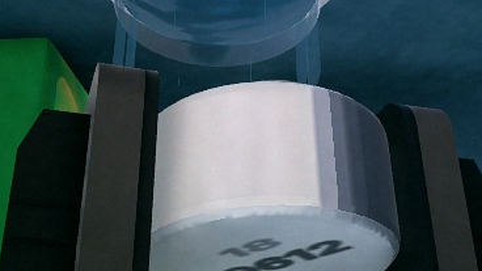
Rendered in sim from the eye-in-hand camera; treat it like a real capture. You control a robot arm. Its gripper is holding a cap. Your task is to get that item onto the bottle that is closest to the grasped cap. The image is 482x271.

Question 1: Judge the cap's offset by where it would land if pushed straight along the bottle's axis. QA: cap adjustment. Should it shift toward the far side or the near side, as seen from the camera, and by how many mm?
Near side, 7.3 mm
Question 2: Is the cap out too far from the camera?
Yes
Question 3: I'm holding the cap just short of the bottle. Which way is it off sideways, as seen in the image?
Right.
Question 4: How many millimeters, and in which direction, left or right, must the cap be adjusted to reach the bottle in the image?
5.7 mm, left
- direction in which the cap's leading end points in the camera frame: [-0.05, -0.84, 0.54]
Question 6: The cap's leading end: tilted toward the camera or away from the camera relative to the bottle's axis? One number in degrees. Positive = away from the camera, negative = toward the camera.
0
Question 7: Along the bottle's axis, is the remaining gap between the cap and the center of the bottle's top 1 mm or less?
no
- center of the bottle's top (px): (216, 91)
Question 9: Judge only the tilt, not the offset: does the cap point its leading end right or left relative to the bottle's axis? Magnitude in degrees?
left, 1 degree
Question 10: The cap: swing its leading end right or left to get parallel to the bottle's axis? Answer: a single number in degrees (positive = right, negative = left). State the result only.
1
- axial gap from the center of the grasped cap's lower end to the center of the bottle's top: 2.9 mm
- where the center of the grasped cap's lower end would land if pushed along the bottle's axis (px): (263, 122)
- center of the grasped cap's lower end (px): (263, 142)
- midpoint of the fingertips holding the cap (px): (260, 166)
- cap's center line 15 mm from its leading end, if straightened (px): (265, 257)
